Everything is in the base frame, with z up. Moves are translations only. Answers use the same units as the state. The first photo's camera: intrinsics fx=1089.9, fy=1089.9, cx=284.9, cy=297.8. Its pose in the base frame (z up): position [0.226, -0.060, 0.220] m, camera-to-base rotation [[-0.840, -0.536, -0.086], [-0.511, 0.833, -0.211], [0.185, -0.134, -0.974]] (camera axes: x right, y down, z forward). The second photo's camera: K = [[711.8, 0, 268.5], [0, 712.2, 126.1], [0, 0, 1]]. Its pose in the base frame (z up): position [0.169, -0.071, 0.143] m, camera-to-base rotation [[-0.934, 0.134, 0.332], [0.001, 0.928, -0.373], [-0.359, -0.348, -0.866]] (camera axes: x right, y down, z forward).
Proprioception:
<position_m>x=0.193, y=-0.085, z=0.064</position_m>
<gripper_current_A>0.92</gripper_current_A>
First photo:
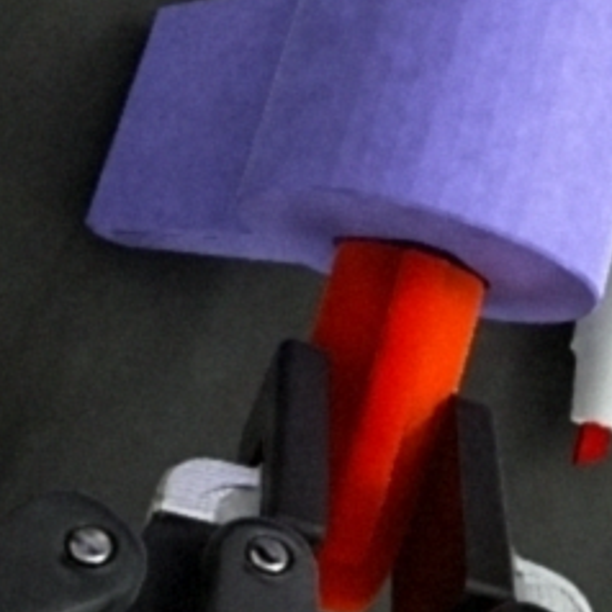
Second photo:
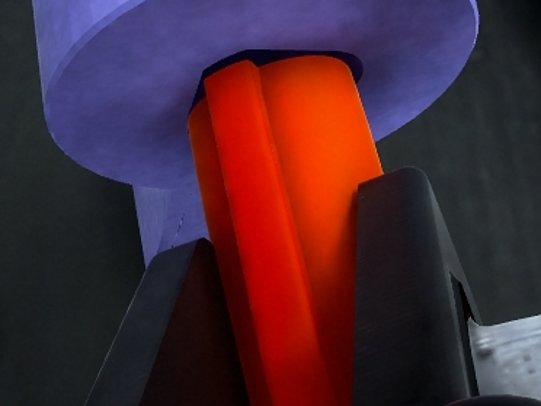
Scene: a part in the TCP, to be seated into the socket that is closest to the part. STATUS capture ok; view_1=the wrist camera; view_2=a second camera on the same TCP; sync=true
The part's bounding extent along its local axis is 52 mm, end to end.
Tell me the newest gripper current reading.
0.92 A

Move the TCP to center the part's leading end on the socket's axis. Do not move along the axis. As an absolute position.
x=0.193, y=-0.085, z=0.062

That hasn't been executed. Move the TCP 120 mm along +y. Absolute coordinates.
x=0.193, y=0.035, z=0.064
